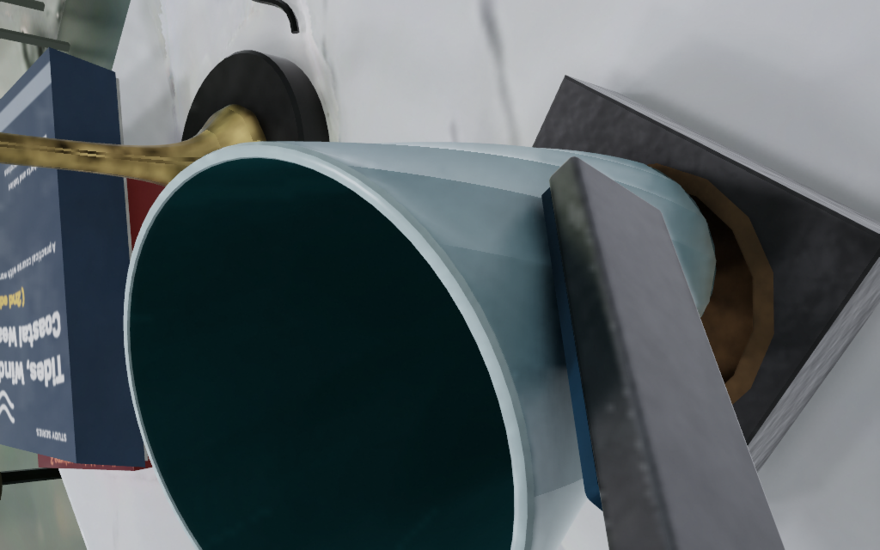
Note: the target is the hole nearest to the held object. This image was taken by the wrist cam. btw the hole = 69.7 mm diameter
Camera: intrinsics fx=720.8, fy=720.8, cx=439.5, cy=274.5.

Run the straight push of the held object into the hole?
No. Swing the held object's back end 12° toward the top of the picture and 8° away from the viewer, pivoting on its leading end. Shift the held object 11.9 mm toward the bottom of the picture and 2.6 mm toward the viewer. Then guide it straight in.
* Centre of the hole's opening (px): (634, 300)
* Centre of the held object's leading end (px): (611, 260)
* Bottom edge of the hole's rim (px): (637, 419)
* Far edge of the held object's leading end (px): (523, 266)
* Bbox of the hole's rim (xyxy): [539, 183, 752, 420]
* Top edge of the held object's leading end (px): (600, 158)
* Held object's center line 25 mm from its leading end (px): (574, 278)
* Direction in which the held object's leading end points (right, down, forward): [0.58, -0.21, 0.79]
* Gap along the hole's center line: 7.3 mm
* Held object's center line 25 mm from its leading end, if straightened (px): (562, 259)
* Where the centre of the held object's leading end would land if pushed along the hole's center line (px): (624, 260)
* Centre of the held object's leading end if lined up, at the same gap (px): (621, 301)
